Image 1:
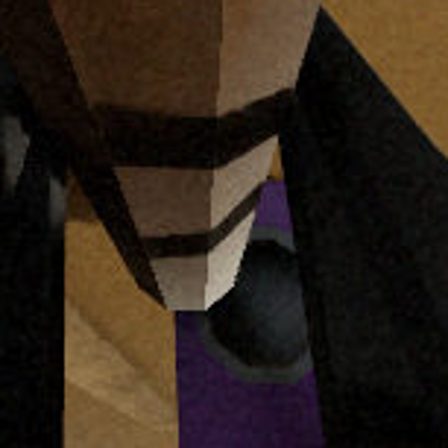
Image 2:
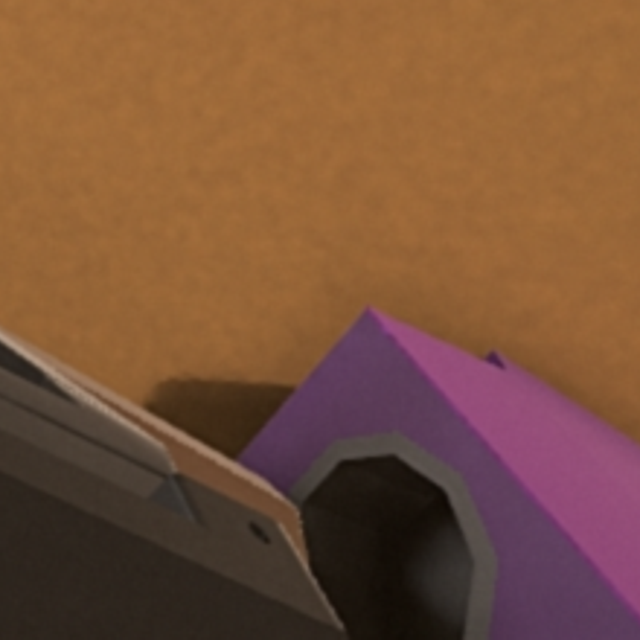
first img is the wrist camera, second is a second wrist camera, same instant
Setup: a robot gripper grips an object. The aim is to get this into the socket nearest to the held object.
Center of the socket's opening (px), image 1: [261, 299]
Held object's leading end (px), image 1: [183, 252]
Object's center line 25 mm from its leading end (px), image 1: [181, 231]
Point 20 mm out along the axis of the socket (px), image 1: [265, 298]
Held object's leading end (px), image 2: [239, 571]
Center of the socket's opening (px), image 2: [374, 563]
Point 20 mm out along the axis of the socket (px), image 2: [286, 527]
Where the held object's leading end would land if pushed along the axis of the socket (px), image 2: [259, 578]
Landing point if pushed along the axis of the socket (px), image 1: [184, 253]

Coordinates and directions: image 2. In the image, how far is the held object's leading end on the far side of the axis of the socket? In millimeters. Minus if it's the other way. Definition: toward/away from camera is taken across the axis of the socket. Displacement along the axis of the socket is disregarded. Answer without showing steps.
25.2

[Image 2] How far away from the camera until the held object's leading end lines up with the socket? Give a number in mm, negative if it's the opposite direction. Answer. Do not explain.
-25.2

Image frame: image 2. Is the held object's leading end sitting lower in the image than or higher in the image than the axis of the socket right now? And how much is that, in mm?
10.0 mm lower

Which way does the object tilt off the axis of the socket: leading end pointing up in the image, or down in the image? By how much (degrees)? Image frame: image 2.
7° down

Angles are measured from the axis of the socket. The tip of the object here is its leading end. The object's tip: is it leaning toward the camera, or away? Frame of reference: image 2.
toward
